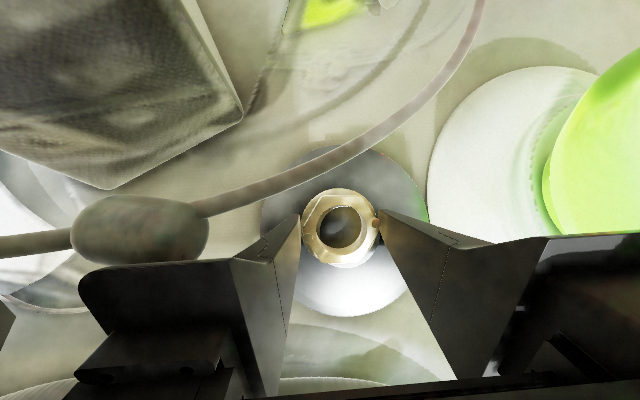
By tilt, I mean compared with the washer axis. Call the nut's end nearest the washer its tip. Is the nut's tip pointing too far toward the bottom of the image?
No
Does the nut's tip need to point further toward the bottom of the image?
Yes
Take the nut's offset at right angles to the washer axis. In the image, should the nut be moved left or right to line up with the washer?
Right
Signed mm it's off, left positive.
5.1 mm
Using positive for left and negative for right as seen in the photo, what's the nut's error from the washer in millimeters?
+5.1 mm
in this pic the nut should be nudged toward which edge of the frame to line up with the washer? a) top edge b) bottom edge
b
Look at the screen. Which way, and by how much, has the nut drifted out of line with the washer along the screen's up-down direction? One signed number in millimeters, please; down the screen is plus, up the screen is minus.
-4.3 mm
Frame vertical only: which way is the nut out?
Toward the top
